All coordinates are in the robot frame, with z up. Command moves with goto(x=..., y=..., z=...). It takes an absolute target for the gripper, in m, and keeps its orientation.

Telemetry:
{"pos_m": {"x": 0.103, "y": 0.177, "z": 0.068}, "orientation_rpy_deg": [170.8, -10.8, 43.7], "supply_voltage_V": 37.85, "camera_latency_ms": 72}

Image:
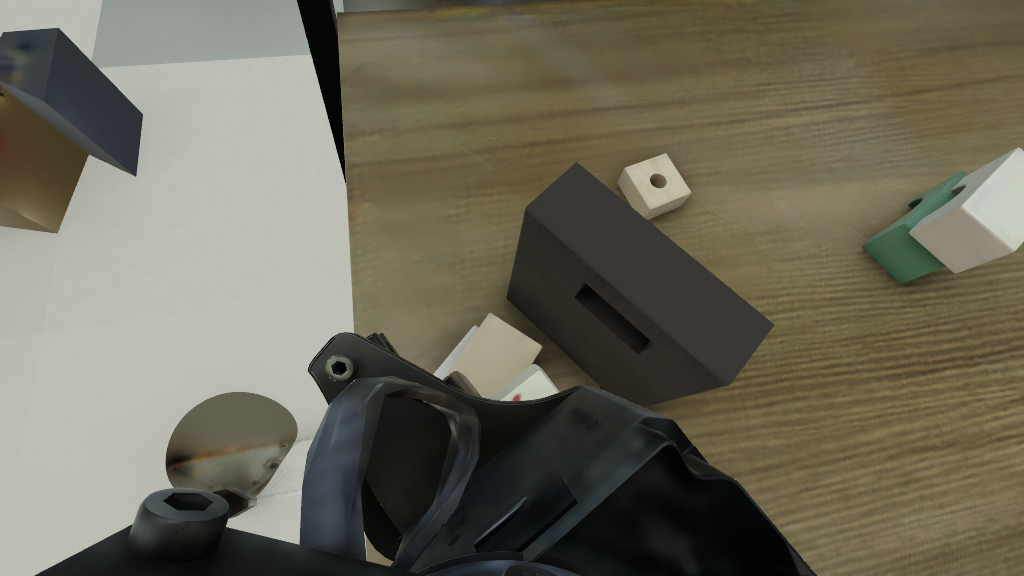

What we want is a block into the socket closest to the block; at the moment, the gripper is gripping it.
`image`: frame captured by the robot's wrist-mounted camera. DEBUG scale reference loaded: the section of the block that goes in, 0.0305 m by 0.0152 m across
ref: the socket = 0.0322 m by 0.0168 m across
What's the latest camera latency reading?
72 ms
